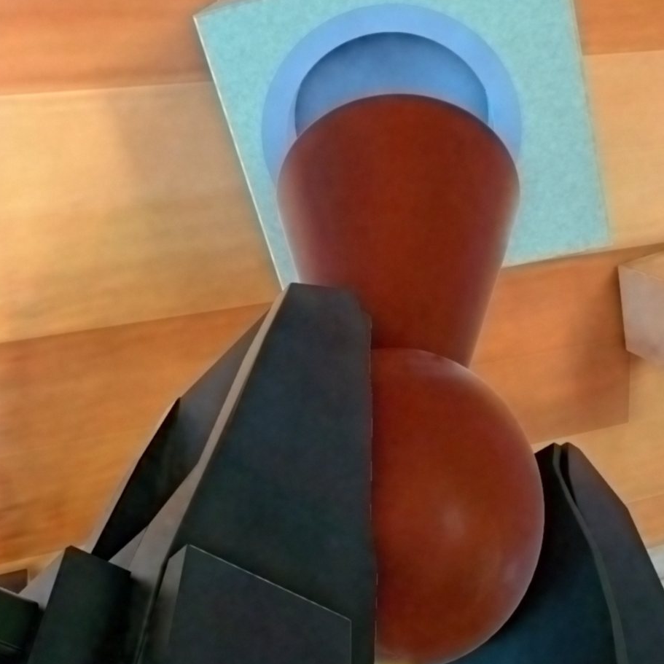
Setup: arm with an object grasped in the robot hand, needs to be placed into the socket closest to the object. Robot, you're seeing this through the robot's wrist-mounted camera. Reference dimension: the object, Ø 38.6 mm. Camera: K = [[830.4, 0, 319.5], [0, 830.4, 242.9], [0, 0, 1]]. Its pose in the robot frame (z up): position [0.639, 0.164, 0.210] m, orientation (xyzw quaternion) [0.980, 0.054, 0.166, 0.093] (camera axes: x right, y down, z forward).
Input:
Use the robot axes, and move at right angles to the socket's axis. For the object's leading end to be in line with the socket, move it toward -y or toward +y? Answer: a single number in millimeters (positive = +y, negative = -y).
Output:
0
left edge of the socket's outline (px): (286, 133)
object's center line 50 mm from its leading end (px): (396, 452)
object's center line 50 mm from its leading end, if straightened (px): (392, 358)
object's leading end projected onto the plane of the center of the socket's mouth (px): (398, 138)
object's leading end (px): (396, 197)
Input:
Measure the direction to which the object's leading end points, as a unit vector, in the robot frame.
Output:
[0.28, 0.49, -0.83]
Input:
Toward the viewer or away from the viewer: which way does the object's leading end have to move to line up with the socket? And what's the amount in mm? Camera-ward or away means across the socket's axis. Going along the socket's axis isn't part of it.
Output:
0 mm
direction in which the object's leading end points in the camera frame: [0.07, -0.62, 0.78]
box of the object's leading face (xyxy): [277, 90, 518, 287]
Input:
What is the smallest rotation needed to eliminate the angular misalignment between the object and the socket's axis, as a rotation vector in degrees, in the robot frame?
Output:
[-14, -3, -6]
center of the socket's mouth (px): (389, 137)
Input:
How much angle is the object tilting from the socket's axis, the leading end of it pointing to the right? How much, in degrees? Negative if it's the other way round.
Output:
-1
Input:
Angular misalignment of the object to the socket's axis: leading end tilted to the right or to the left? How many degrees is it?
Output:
left, 1 degree
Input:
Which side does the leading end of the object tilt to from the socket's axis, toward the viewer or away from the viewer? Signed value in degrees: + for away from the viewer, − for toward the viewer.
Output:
-15
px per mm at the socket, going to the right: 5.0
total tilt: 15 degrees
